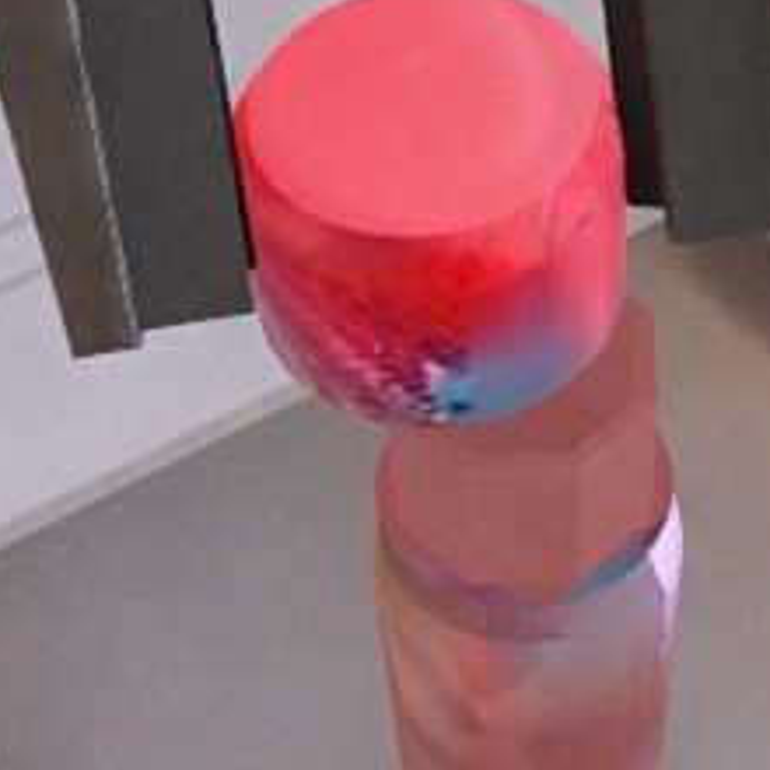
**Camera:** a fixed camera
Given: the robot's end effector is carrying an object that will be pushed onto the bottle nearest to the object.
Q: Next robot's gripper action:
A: Move the object 6.0 mm right and 1.0 mm to the near side. Then push it straight on.
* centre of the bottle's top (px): (519, 357)
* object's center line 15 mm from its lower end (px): (426, 147)
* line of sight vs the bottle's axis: 38°
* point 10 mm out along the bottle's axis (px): (517, 277)
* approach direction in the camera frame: [0.08, 0.54, 0.84]
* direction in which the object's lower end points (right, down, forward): [0.09, 0.54, 0.83]
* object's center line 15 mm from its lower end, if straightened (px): (430, 147)
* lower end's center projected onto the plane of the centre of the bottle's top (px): (445, 351)
